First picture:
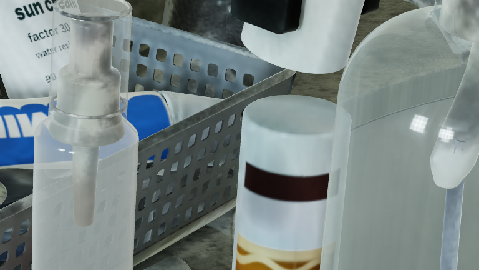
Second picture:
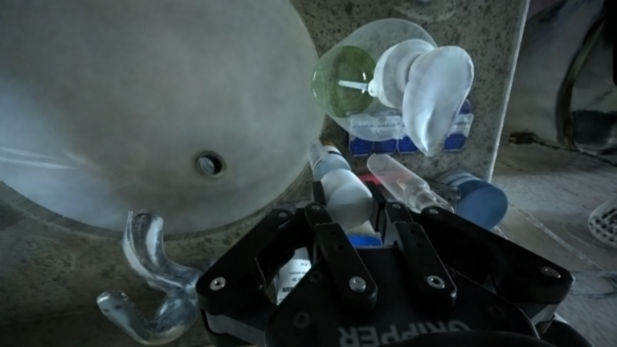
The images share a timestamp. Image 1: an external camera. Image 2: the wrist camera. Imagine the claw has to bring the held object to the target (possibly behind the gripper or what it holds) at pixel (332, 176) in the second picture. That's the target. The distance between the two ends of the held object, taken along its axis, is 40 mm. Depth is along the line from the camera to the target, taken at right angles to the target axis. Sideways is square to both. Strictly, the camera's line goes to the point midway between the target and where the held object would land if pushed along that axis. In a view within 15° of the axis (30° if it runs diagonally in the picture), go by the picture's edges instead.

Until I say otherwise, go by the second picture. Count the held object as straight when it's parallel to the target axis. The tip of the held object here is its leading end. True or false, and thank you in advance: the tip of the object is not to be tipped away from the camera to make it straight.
True
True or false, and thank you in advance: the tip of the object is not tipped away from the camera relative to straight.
False
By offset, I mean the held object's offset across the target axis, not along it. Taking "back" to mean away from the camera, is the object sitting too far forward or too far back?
too far back
